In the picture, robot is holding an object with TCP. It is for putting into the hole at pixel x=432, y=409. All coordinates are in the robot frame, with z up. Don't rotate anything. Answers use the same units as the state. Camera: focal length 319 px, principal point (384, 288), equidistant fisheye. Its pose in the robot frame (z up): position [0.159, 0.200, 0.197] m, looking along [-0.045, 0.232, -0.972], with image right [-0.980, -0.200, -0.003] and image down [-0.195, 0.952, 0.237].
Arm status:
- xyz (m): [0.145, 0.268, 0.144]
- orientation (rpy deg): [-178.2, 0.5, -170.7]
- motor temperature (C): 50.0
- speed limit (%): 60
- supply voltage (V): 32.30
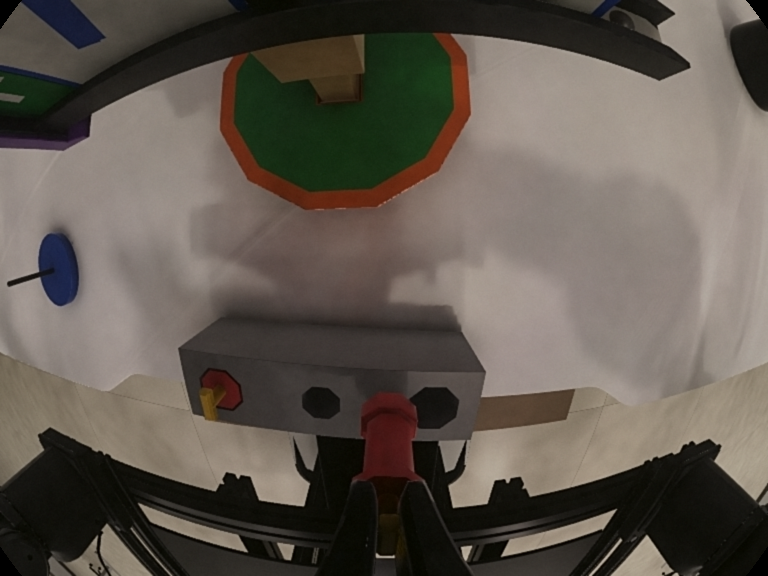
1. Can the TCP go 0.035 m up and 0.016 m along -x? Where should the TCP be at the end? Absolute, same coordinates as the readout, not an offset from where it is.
[0.129, 0.268, 0.179]
